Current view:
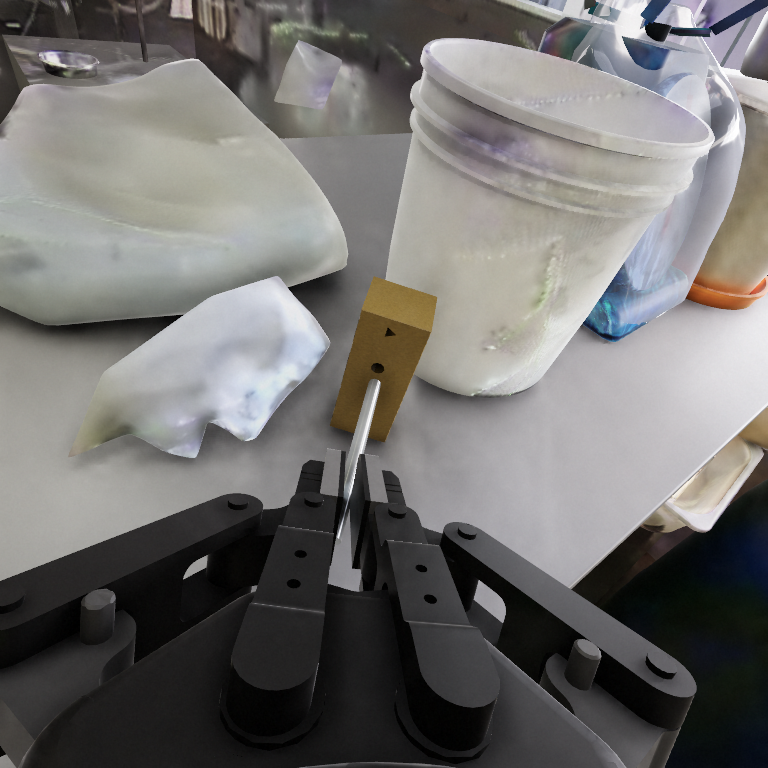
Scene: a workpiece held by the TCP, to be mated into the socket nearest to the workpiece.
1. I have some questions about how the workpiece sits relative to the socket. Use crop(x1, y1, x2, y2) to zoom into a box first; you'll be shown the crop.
crop(350, 350, 450, 450)
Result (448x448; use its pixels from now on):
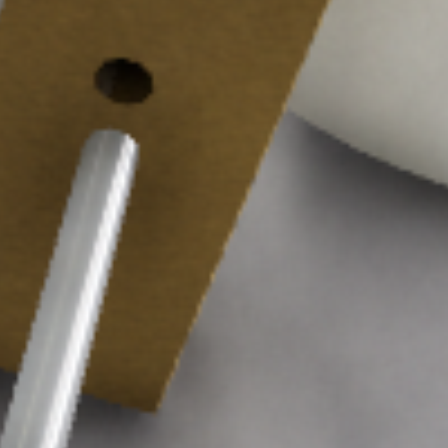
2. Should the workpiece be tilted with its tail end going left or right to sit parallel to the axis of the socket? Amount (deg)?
0°
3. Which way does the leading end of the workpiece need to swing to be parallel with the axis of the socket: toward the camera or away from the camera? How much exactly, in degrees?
2° toward
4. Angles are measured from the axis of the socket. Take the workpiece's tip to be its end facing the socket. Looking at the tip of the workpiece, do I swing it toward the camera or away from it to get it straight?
Toward
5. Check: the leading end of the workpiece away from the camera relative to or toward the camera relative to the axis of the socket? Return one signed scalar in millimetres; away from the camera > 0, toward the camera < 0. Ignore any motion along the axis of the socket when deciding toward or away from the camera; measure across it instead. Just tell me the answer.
+4.6
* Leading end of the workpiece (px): (111, 149)
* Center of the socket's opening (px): (124, 81)
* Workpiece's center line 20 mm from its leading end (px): (75, 283)
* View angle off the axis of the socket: 42°
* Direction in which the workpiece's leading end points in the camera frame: [0.16, -0.65, 0.74]
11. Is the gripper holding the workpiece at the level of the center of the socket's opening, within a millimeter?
No
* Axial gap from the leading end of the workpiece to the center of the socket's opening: 5.7 mm
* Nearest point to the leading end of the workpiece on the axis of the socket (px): (114, 117)
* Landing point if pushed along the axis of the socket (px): (121, 114)
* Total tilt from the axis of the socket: 2°
